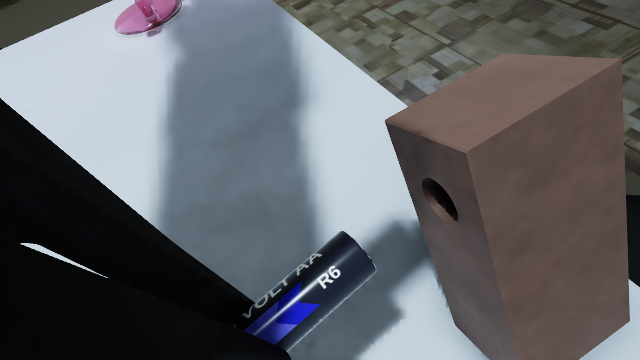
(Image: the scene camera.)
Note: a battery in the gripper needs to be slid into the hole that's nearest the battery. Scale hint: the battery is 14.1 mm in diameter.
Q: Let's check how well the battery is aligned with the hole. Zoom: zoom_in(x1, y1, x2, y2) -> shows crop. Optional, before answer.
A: zoom_in(190, 10, 540, 360)
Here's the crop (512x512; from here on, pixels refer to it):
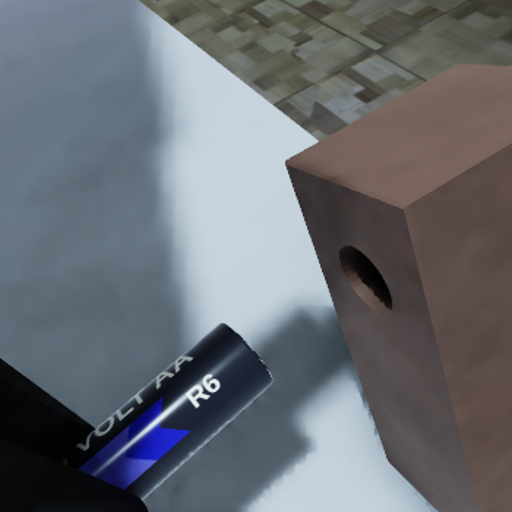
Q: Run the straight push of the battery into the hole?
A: No. Swing the battery's back end 9 deg up in the image, pivoting on its leading end. Then push it straight in.
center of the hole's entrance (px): (364, 279)
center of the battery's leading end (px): (248, 350)
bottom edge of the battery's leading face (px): (274, 381)
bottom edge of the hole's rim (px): (387, 313)
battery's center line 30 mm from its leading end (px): (116, 465)
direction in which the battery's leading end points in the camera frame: [0.76, -0.62, 0.18]
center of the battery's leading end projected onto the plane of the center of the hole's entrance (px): (363, 279)
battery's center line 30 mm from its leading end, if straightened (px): (101, 441)
